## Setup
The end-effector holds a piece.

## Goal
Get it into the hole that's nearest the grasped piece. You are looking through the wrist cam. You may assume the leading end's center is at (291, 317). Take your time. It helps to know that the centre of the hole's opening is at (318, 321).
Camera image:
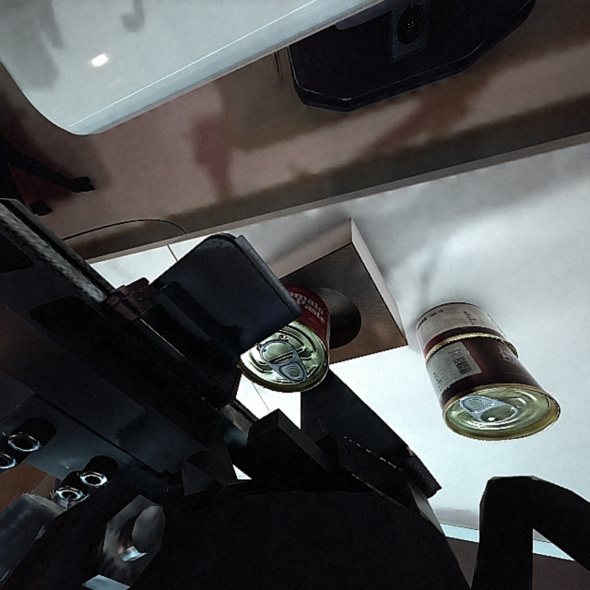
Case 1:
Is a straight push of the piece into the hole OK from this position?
No. Tilt the piece's rear end 6° farther from the camera, pivoting on its leading end. Shift the piece 18.8 mm right. Then guide it straight in.
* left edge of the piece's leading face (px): (254, 308)
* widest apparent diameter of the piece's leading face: 77 px
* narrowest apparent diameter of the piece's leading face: 62 px
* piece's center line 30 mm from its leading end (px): (281, 347)
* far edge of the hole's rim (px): (310, 348)
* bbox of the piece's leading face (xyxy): [254, 282, 329, 346]
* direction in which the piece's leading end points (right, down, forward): [0.17, -0.48, 0.86]
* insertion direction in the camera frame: [0.19, -0.57, 0.80]
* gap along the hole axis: 3.9 mm
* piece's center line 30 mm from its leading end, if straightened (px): (280, 351)
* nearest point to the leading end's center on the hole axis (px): (317, 325)
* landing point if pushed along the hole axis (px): (292, 313)
